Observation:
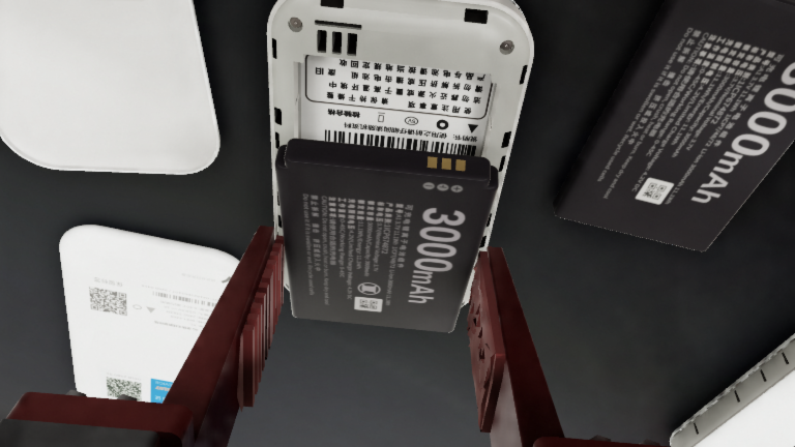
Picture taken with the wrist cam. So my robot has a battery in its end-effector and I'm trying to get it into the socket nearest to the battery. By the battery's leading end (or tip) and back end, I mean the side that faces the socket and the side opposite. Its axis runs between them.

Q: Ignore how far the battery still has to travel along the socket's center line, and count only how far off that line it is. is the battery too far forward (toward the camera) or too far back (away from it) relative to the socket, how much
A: too far back, 5 mm
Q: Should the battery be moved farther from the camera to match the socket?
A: No
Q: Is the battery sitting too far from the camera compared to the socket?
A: Yes
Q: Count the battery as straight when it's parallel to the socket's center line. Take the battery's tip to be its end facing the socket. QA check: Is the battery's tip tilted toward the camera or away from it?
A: The tip is tilted 13° toward the camera.
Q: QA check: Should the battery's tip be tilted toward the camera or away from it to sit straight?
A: The tip should be tilted 13° away from the camera.
